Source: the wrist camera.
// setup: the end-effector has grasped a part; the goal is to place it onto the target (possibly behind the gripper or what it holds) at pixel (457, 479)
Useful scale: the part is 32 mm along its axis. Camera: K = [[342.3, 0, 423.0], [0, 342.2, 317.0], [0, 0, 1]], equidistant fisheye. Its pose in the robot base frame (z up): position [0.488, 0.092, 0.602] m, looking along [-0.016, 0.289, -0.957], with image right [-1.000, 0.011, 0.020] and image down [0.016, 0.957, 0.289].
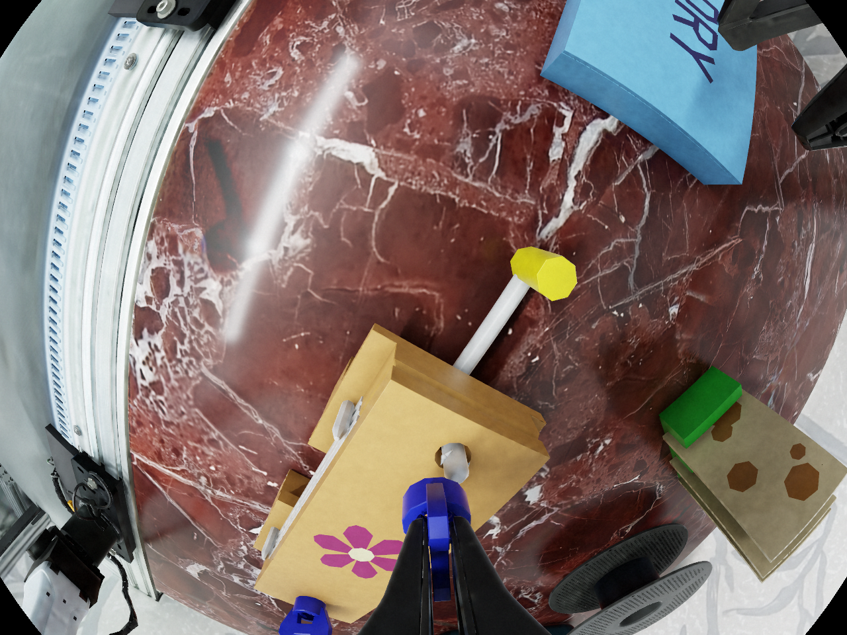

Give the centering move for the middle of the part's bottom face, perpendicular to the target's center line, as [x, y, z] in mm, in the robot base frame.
[-8.6, -0.1, 0.0]
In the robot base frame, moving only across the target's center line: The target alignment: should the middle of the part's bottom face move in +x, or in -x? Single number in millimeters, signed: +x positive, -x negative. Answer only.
-8.6
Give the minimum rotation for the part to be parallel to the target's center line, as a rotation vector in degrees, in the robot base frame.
[-6, 0, 0]
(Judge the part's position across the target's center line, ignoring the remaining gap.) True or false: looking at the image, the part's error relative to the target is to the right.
False
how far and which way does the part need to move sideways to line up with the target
8.6 mm right
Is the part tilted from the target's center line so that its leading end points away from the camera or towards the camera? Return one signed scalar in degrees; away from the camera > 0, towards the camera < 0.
6
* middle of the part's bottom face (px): (434, 500)
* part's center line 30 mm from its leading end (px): (440, 568)
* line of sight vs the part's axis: 41°
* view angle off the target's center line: 44°
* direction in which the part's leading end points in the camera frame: [-0.02, -0.18, 0.98]
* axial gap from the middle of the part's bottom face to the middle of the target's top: 10.1 mm
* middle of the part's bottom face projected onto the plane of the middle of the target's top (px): (433, 480)
